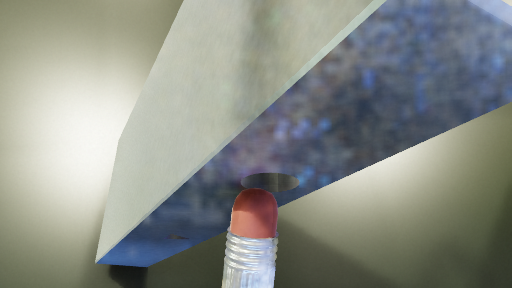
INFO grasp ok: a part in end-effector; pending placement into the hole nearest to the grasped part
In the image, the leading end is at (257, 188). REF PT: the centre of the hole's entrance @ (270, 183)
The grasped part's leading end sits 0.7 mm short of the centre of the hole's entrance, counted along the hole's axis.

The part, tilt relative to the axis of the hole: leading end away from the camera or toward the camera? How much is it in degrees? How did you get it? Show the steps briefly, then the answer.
If it were straight, the part would be seen about 72° from end-on
It's seen about 98° from end-on
Its back end leans 98 - 72 = 26° away from the camera, so its leading end points toward the camera
Final answer: toward, 26°
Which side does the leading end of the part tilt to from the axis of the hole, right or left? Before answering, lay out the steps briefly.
Leading end at (257, 188)
10 mm back along its center line: (250, 257)
If it were straight, that would be at (256, 260)
The difference has a component of 6.9 px left
At about 7.19 px/mm, that's 6.9 / 7.19 = 1.0 mm
Its back end leans asin(1.0 / 10) = 6° that way, so its leading end points right
Final answer: right
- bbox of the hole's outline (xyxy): [240, 172, 299, 192]
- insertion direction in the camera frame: [0.02, -0.90, 0.43]
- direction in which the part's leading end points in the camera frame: [0.10, -0.99, -0.03]
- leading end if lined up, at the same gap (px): (270, 187)
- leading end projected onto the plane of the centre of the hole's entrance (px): (257, 184)
